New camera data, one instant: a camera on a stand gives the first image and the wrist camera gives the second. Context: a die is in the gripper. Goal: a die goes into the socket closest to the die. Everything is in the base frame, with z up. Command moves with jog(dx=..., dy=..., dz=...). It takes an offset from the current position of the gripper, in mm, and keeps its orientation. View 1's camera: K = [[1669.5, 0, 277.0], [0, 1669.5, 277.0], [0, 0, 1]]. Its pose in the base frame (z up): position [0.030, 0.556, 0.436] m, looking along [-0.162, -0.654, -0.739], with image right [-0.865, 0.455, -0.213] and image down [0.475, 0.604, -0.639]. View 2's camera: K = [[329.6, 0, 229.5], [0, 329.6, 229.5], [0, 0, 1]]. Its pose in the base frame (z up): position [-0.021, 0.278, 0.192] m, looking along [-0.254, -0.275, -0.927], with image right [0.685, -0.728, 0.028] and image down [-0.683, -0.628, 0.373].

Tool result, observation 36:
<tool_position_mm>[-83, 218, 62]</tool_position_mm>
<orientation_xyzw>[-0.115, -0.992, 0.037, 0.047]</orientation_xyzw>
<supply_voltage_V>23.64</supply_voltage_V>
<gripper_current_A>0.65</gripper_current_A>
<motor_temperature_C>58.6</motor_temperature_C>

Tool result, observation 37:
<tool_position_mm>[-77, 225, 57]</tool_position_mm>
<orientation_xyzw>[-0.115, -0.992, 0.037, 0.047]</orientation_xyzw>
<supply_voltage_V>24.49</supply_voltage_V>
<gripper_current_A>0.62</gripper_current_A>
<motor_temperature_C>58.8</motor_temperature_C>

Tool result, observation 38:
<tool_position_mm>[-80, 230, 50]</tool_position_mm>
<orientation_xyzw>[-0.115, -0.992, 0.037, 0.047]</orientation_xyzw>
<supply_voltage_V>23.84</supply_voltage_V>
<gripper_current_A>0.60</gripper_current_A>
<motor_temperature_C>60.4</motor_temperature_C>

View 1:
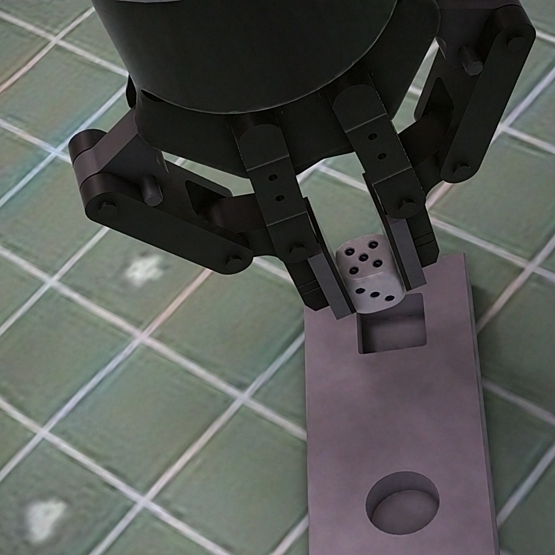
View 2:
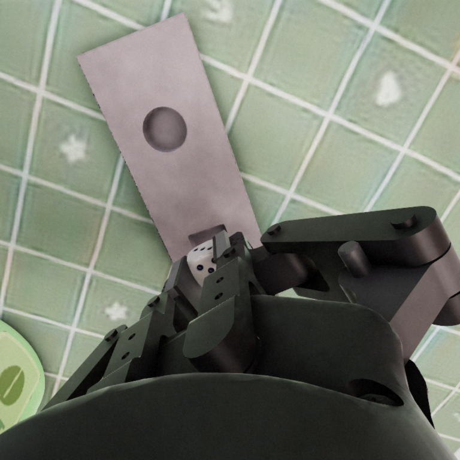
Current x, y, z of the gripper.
[-80, 230, 50]
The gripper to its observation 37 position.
jog(dx=3, dy=-5, dz=7)
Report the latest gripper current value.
0.60 A
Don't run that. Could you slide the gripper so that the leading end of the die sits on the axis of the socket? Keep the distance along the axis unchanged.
jog(dx=-3, dy=-3, dz=0)
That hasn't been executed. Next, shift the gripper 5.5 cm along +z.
jog(dx=0, dy=0, dz=55)
